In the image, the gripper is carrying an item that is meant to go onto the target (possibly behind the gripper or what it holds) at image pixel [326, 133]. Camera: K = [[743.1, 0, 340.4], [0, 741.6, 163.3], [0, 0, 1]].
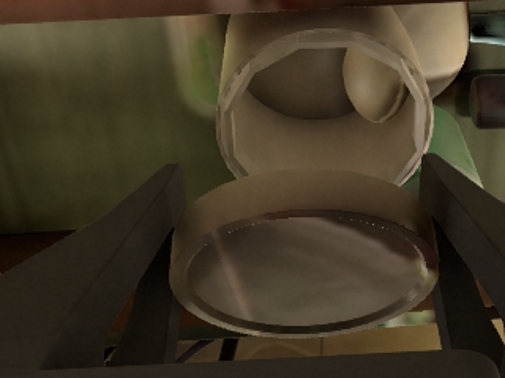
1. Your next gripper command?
Tilt the item's back end 19.0° closer to the camera, pivoting on its leading end. Move the item 6.6 mm right and 9.0 mm closer to the camera. Then guide it straight on.
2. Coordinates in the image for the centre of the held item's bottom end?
(304, 243)
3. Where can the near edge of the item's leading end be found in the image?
(294, 167)
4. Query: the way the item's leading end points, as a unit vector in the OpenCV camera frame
[-0.06, -0.80, 0.60]
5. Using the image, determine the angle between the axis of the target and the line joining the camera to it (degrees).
31.8°
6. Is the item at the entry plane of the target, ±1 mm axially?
no
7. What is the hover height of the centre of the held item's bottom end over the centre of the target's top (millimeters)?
27.6 mm
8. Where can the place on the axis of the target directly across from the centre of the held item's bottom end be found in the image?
(334, 206)
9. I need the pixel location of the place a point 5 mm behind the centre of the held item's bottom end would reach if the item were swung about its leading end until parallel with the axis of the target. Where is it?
(305, 260)
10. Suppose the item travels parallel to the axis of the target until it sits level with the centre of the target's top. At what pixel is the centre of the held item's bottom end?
(300, 167)
